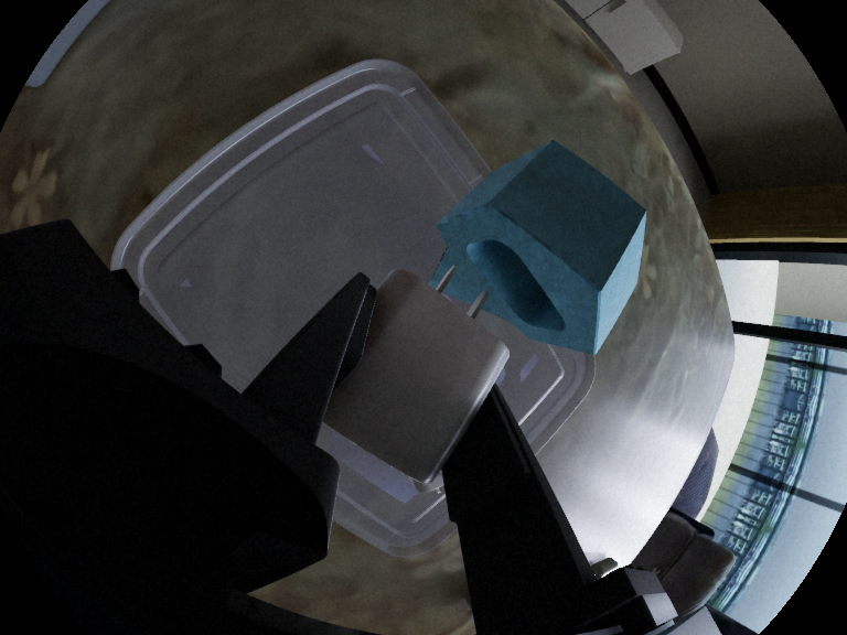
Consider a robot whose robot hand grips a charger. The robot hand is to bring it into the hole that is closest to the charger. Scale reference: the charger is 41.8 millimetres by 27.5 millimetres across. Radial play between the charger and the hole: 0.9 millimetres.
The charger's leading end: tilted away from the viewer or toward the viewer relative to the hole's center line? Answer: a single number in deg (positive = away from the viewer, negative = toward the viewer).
7
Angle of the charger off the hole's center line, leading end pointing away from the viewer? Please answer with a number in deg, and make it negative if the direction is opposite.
7
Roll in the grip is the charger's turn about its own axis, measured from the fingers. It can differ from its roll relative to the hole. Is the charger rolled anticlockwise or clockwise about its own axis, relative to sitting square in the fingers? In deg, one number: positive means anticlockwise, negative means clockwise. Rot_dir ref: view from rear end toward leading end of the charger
10
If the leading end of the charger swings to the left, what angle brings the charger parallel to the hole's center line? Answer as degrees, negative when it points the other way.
-8
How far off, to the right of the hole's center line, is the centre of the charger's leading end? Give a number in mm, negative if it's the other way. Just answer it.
-13.5
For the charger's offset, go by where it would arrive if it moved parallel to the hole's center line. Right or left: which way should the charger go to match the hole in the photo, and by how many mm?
Right, 13.5 mm
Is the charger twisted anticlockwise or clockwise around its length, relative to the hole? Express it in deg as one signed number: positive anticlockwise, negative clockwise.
13
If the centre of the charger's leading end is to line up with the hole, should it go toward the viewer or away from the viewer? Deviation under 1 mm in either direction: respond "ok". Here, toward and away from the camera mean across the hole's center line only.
away
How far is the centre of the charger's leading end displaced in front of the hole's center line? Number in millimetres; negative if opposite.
10.5
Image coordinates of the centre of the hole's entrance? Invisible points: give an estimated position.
(515, 288)
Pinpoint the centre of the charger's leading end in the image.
(470, 279)
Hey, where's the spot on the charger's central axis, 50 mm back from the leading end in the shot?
(379, 416)
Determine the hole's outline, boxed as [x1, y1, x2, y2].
[466, 240, 564, 330]
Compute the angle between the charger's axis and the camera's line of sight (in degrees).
62°
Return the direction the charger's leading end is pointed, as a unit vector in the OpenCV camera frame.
[0.54, -0.79, 0.30]
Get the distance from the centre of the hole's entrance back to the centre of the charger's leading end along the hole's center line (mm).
12.8 mm
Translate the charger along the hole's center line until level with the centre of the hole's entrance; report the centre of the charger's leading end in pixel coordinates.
(494, 252)
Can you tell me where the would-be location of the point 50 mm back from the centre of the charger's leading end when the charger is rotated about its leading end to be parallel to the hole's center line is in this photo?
(361, 399)
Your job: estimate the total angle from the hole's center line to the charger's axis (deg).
11°
